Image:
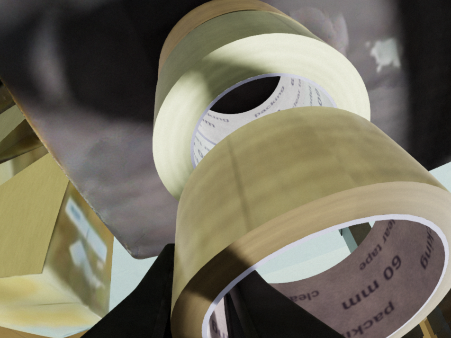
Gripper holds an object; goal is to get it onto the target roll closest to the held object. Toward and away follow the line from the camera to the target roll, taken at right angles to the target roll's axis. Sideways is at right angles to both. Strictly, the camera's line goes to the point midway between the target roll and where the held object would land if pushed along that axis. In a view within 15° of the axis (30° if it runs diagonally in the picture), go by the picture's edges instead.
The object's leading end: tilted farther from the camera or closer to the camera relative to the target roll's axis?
farther

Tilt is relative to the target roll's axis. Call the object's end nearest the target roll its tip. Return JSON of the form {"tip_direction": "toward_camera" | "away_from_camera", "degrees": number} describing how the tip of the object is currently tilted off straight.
{"tip_direction": "away_from_camera", "degrees": 11}

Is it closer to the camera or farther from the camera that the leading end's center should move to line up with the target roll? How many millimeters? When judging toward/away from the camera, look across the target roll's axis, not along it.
5.5 mm closer
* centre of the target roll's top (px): (270, 147)
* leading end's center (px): (298, 222)
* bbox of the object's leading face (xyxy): [176, 106, 401, 295]
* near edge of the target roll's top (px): (221, 46)
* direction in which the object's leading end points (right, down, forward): [-0.01, -0.48, 0.88]
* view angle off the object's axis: 44°
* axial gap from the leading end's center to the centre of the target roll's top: 42.8 mm
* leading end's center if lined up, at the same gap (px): (298, 213)
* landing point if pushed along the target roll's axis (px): (270, 156)
